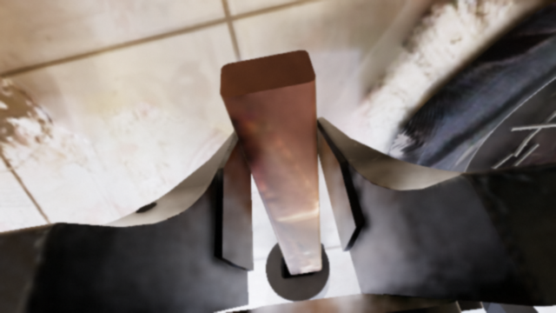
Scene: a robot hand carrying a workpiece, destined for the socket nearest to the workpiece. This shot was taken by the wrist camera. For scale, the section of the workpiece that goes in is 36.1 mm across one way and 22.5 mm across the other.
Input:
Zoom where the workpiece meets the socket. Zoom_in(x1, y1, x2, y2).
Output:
zoom_in(240, 210, 340, 310)
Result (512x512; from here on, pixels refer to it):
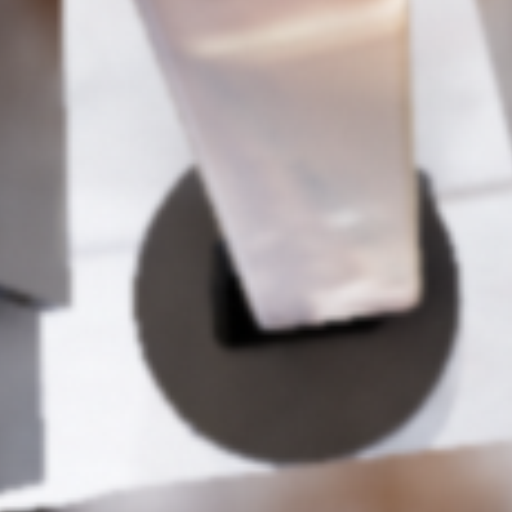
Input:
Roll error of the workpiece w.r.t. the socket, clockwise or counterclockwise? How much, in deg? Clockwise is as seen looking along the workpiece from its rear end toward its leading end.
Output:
counterclockwise, 2°
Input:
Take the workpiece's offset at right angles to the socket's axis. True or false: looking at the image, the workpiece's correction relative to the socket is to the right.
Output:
False
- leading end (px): (331, 266)
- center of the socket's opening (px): (293, 284)
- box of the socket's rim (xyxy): [206, 220, 386, 351]
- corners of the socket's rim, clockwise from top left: (206, 242), (369, 220), (386, 329), (215, 351)
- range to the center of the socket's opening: 32.6 cm
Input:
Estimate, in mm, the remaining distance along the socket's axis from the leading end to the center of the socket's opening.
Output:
Hard to tell at this size: probably 0 to 14 mm. A closer look would help.
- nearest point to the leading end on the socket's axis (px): (293, 283)
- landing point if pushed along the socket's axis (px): (331, 267)
